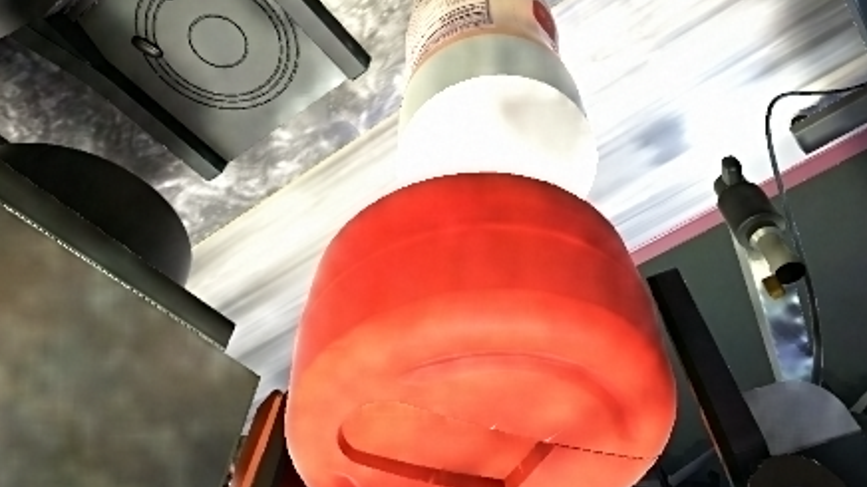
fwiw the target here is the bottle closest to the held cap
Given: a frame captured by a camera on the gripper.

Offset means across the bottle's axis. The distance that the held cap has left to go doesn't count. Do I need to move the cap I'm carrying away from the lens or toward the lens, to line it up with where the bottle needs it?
I need to move it away from the lens.

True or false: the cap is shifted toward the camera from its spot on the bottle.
True

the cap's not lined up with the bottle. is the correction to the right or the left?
to the right

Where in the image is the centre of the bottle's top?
[497, 169]

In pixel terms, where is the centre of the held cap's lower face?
[474, 303]

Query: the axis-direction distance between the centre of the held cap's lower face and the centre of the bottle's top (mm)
57 mm

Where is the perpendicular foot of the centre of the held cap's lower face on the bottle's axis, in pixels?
[512, 315]

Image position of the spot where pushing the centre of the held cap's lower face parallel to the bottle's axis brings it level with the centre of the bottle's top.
[470, 158]
